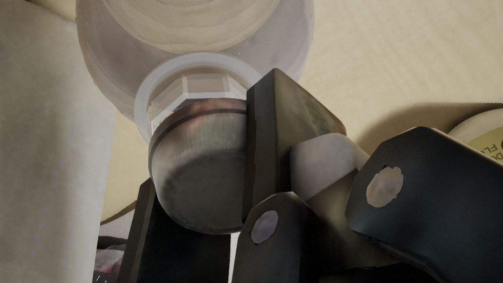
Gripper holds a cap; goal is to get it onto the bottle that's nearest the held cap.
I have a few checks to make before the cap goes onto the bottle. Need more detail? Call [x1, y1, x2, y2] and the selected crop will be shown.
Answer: [100, 40, 310, 250]
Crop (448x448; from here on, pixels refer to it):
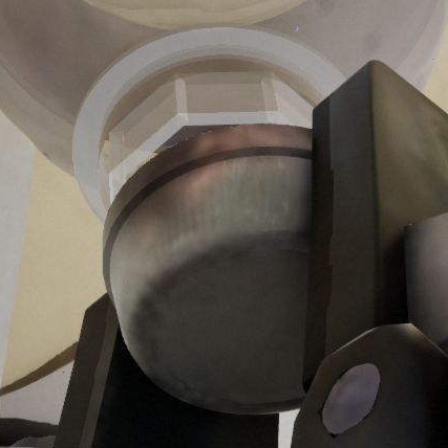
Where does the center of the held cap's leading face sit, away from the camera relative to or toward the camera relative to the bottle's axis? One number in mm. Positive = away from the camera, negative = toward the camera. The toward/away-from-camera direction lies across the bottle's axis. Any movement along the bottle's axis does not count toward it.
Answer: 0.2
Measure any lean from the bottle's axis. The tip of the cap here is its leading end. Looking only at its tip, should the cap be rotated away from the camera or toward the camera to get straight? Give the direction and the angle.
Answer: Away from the camera, 5°
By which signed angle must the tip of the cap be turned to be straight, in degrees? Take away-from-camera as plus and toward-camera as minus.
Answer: +5°
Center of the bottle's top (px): (226, 208)
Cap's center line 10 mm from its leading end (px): (266, 320)
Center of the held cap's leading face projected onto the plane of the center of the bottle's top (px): (252, 207)
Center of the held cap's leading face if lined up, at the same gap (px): (230, 243)
